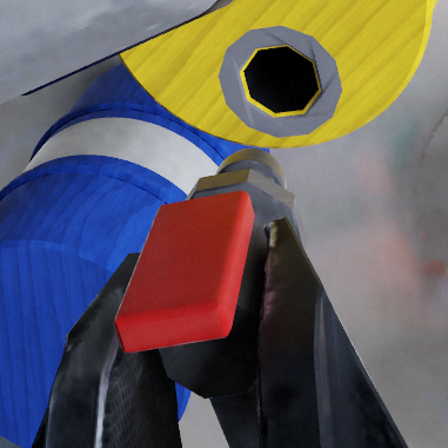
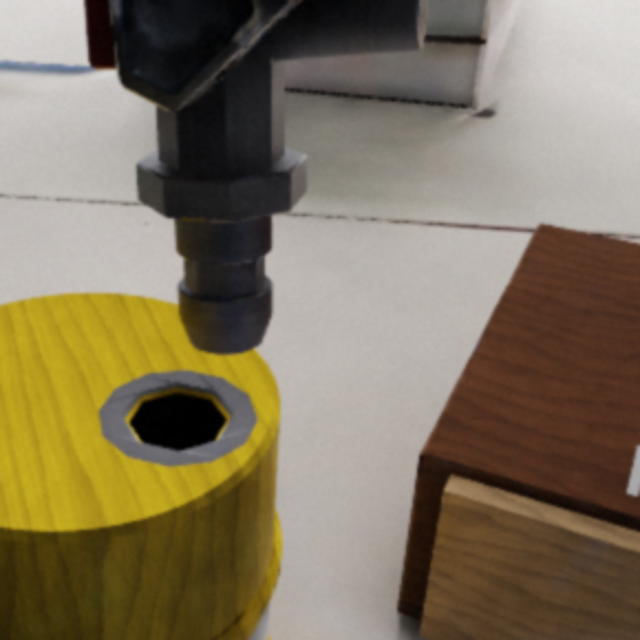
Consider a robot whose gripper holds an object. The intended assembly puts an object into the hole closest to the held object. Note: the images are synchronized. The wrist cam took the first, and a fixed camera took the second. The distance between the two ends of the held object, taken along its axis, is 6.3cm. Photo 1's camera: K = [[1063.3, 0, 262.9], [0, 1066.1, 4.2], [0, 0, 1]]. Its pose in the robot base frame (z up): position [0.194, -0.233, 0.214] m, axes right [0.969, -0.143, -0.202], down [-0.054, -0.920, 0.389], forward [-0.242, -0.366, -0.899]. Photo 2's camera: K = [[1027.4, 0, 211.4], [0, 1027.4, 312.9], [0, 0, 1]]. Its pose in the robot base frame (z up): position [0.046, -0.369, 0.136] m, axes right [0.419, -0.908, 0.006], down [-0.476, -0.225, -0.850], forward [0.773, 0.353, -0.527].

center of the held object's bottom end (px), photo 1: [253, 173]
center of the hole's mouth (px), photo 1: [280, 82]
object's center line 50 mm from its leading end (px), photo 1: [212, 349]
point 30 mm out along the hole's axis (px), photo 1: [243, 171]
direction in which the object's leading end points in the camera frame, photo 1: [0.09, -0.29, 0.95]
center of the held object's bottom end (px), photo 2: [226, 340]
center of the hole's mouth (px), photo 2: [178, 415]
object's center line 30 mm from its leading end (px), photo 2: [220, 107]
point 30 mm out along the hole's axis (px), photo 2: [175, 226]
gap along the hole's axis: 17 mm
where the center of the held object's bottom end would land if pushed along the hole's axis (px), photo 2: [224, 442]
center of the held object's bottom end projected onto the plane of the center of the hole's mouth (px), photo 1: [272, 124]

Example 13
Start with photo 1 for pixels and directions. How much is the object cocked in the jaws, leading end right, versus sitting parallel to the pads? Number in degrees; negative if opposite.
0.4

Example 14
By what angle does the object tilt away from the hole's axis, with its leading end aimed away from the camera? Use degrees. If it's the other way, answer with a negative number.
8.3

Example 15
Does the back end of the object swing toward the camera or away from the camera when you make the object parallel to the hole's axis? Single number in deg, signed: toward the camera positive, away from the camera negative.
-8.3

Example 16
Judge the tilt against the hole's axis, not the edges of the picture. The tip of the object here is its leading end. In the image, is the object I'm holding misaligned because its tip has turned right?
No

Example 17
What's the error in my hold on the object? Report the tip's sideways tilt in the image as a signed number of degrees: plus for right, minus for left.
-3.9°

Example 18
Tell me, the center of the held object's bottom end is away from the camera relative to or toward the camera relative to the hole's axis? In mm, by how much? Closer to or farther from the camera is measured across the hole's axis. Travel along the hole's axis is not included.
away, 9 mm

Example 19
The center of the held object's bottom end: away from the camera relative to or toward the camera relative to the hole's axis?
away
